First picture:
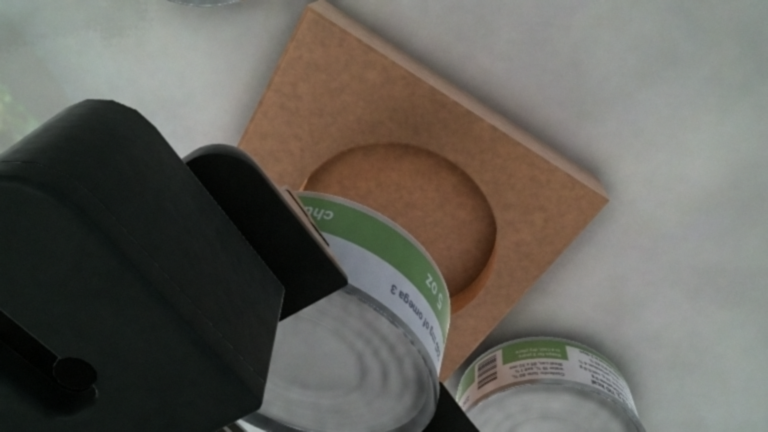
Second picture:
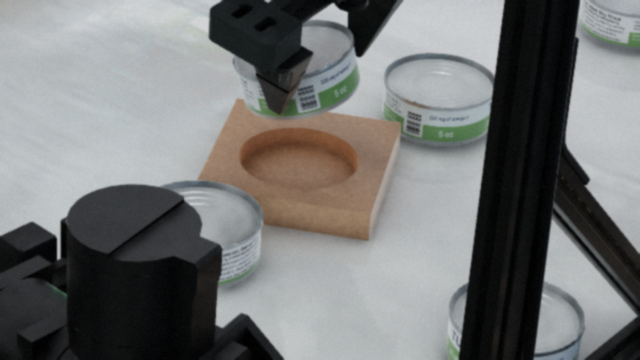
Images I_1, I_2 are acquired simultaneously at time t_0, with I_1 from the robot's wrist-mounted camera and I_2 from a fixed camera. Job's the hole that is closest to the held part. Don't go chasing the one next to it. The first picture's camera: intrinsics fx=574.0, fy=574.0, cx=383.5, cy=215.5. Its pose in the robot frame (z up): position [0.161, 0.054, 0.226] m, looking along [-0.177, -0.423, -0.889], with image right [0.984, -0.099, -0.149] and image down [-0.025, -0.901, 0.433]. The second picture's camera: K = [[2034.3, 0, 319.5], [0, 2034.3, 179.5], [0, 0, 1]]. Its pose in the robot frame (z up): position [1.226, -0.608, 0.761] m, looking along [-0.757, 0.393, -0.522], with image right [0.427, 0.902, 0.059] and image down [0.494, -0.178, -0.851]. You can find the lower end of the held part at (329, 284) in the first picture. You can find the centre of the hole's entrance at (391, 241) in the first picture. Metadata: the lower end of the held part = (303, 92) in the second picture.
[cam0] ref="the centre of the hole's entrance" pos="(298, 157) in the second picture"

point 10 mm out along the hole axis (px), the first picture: (387, 253)
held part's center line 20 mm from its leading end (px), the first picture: (309, 330)
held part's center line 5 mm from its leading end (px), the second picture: (301, 86)
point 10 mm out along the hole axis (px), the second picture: (299, 145)
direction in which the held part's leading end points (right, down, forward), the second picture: [0.20, 0.84, 0.50]
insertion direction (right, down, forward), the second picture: [-0.06, 0.85, 0.52]
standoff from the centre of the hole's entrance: 43.9 mm
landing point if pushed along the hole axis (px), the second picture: (299, 146)
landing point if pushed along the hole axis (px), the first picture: (355, 226)
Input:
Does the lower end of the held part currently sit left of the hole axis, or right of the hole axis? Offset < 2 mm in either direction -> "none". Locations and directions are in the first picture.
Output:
left
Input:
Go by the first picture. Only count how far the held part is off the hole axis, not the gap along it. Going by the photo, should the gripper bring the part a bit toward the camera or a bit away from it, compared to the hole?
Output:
A bit away from the camera, 1.0 mm.
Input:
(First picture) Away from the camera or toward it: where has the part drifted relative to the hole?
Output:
Toward it
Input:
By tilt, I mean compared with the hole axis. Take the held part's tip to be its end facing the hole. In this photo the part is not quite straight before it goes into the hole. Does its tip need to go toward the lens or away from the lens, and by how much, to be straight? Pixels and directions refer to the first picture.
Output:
Away from the lens, 14.7°
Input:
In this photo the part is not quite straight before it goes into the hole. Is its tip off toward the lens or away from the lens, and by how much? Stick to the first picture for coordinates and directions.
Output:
Toward the lens, 14.7°
